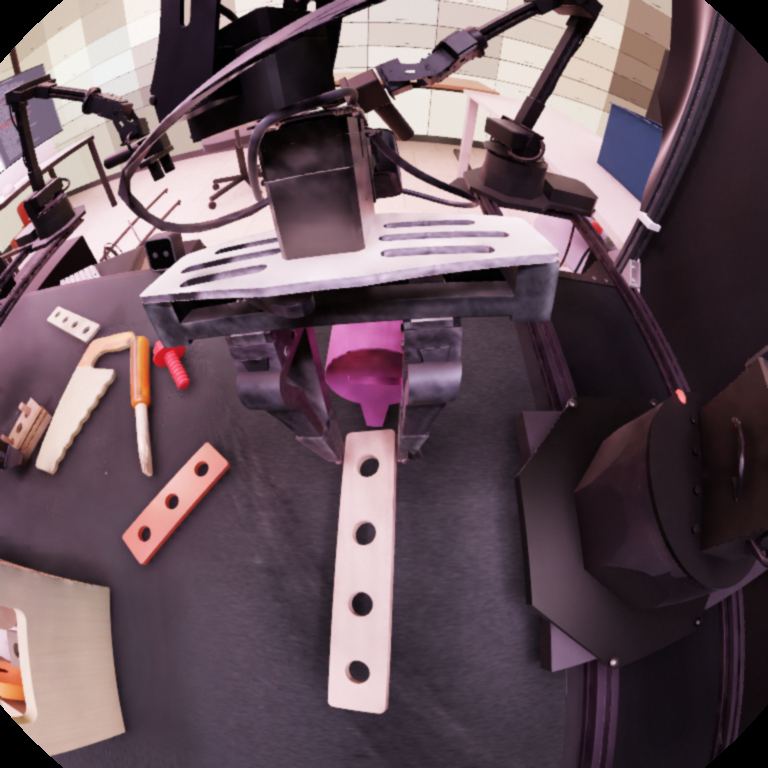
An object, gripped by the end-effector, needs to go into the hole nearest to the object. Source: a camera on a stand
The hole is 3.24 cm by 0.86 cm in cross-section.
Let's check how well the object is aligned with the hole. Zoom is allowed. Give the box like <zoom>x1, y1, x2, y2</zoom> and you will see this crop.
<zoom>230, 350, 520, 640</zoom>
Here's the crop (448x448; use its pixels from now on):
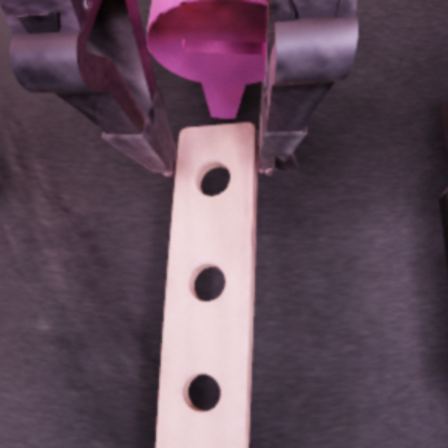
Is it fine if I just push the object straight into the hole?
Not yet. Roll the object 18° clockwise, as seen from its tail end. Then slide it straight in.
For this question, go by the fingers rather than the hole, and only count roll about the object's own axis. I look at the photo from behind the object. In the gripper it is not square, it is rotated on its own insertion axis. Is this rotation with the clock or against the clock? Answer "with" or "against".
against
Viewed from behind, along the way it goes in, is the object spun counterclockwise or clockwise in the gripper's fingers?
counterclockwise
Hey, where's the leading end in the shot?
(218, 127)
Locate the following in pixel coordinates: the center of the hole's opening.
(223, 47)
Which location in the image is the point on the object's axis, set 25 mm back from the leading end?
(214, 191)
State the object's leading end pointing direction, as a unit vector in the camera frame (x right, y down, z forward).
[0.04, -0.83, 0.56]
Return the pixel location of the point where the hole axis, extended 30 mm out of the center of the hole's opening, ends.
(219, 114)
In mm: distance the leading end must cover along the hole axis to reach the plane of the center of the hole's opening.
34.6 mm
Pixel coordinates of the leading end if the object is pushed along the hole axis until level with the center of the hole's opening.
(222, 48)
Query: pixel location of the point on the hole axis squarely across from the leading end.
(219, 126)
